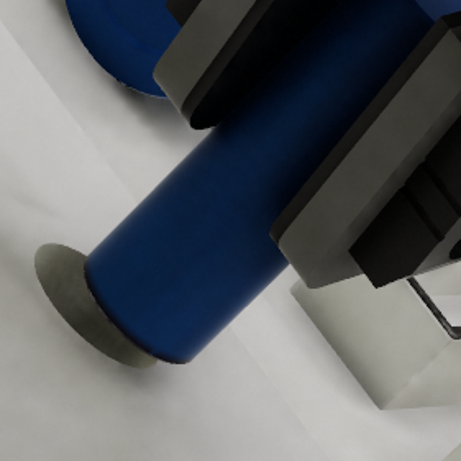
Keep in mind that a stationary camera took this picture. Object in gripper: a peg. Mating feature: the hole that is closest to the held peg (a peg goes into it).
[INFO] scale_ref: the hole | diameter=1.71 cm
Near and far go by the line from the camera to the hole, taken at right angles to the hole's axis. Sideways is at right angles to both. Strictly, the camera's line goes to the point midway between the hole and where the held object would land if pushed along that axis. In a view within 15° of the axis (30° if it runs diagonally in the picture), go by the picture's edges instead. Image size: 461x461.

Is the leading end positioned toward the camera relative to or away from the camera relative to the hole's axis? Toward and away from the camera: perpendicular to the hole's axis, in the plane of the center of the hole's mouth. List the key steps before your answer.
Leading end at (137, 310), hole at (97, 304)
Gap along the axis ≈ 4.1 mm
Pushed straight in, it lands at (112, 335)
Its miss has a component of 11.4 px toward the camera
Scale that way ≈ 3.8 px/mm
Offset = 11.4 / 3.8 = 3.0 mm
Answer: Toward

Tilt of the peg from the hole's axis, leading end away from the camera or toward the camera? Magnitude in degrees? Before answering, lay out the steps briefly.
Leading end at (137, 310)
30 mm back along its center line: (325, 123)
If it were straight, that would be at (326, 121)
The difference has a component of 2.2 px toward the camera
At about 3.45 px/mm, that's 2.2 / 3.45 = 0.6 mm
Its tail end leans asin(0.6 / 30) = 1° that way, so its leading end points away from the camera
Answer: Away, 1°
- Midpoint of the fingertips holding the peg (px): (321, 124)
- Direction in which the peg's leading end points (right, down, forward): [-0.63, 0.64, 0.43]
